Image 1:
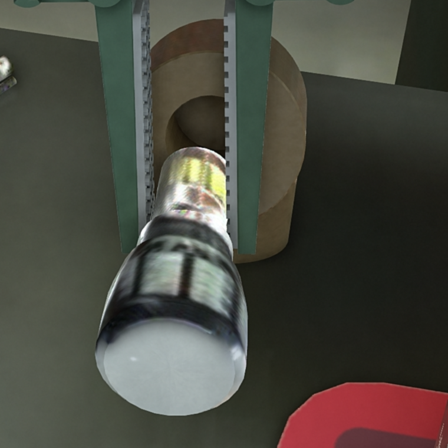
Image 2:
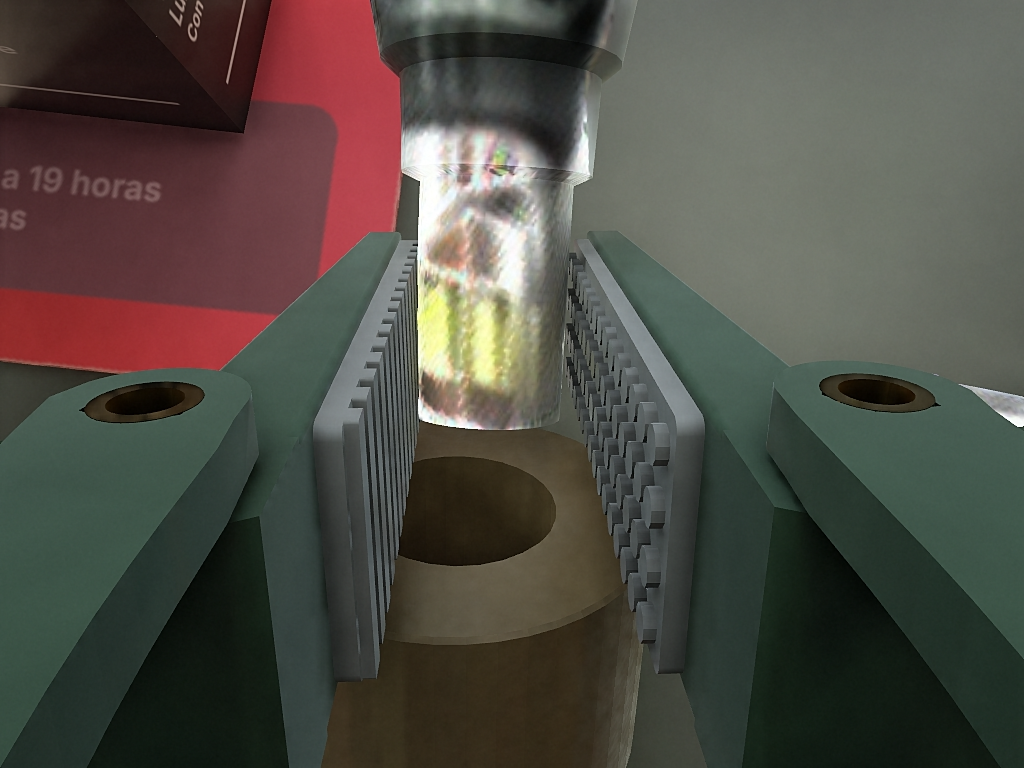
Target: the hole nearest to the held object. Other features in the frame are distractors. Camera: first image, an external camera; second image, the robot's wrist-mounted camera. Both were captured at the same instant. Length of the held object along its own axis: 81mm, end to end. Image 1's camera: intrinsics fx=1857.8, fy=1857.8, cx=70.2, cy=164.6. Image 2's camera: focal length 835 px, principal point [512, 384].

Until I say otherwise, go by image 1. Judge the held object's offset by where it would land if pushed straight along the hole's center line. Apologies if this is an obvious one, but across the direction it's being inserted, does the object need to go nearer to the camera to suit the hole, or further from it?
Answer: nearer
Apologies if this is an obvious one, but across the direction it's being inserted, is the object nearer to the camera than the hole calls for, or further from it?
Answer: further
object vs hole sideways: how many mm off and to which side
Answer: 2.3 mm, left
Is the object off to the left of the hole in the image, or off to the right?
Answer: It's off to the left.
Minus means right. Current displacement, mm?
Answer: 2.3 mm
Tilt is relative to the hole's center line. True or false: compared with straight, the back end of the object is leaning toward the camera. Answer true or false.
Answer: false
